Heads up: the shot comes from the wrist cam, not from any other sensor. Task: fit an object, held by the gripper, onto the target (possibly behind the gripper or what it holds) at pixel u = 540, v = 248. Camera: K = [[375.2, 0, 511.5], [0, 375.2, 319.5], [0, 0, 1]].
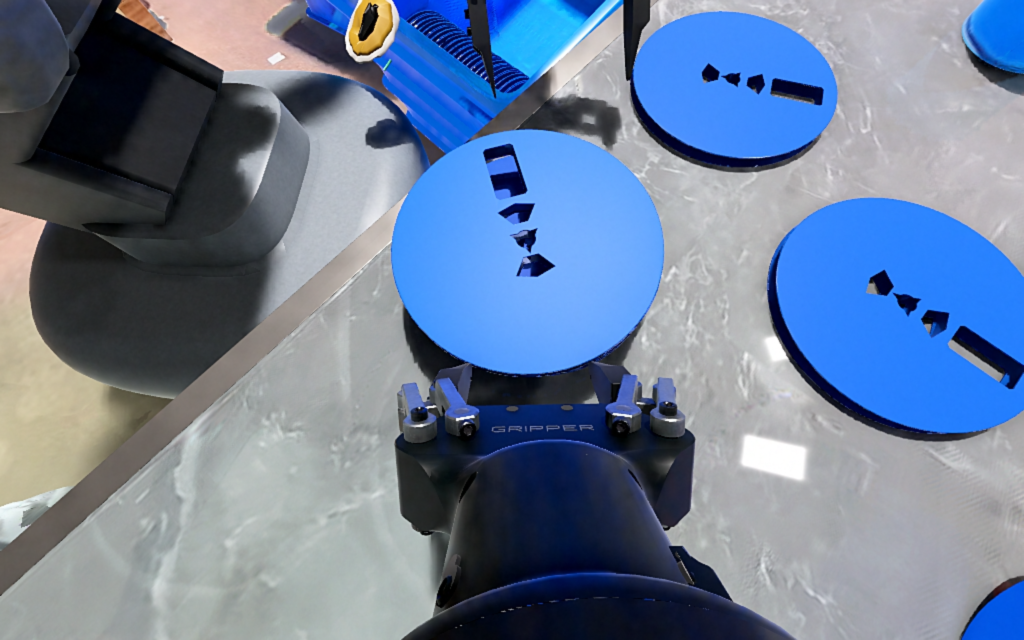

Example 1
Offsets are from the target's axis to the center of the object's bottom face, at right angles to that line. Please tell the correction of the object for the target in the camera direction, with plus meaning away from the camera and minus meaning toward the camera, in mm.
+10.9 mm

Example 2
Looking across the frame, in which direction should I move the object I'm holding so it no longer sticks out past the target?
To the right.

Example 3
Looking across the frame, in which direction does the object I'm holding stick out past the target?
To the left.
